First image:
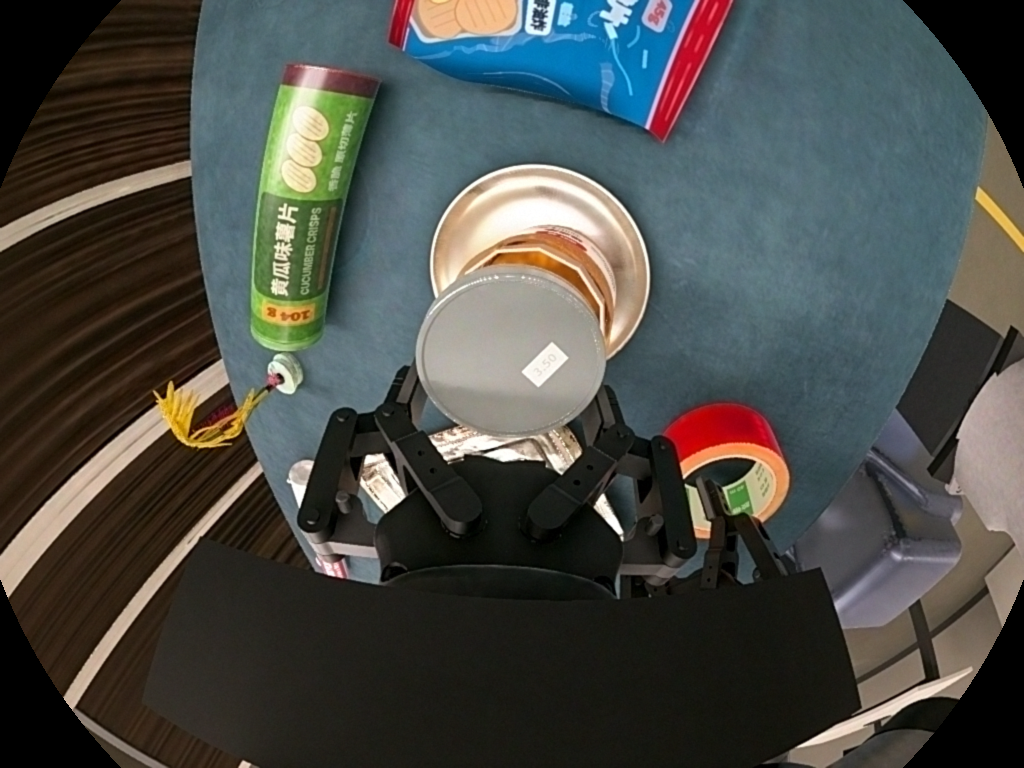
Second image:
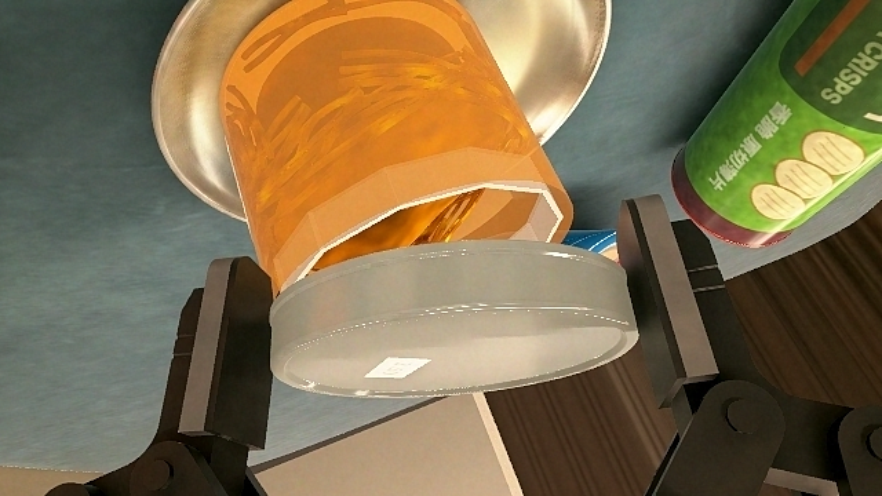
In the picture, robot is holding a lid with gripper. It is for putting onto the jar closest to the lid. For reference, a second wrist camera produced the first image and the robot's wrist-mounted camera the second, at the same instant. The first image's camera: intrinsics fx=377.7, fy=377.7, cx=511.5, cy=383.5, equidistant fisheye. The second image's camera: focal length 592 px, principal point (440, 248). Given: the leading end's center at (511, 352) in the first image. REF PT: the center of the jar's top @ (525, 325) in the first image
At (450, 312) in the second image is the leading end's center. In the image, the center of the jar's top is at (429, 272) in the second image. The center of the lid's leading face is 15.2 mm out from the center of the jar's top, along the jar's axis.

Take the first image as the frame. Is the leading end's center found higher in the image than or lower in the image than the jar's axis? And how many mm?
7.8 mm lower
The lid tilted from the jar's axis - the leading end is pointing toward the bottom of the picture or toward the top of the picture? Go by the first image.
Up
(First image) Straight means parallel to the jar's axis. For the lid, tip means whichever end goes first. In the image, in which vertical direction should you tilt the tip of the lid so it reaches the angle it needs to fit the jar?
Down
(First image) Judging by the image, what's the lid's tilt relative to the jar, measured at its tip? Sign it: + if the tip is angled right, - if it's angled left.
-15°
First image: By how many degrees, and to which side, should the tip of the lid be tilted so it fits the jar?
15° to the right
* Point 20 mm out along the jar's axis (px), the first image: (514, 342)
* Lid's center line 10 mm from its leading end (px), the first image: (510, 363)
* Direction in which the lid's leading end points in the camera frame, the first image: [0.01, -0.56, 0.83]
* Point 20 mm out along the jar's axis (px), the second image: (455, 340)
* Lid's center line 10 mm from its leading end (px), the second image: (454, 352)
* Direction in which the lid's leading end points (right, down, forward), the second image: [-0.08, -0.91, 0.40]
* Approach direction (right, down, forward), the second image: [-0.34, -0.85, 0.41]
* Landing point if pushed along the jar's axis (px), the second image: (430, 259)
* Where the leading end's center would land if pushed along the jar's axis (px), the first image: (519, 339)
